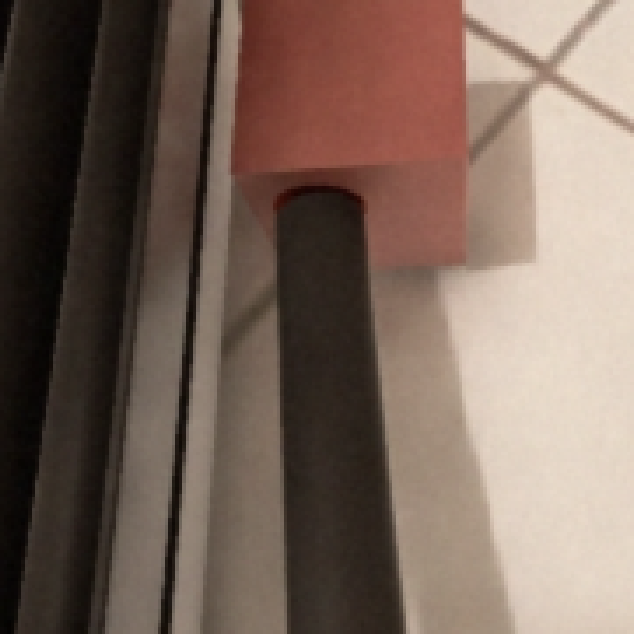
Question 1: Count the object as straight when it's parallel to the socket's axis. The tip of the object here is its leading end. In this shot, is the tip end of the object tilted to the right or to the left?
It's tilted to the left.
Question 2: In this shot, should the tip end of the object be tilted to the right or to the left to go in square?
It should be tilted to the right.
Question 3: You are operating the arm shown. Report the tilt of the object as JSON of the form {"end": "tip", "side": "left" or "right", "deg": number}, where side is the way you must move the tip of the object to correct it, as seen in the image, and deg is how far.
{"end": "tip", "side": "right", "deg": 4.7}
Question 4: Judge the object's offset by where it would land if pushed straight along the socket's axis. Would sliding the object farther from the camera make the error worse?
No
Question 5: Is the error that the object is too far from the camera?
No
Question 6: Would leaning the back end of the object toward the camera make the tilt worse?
Yes
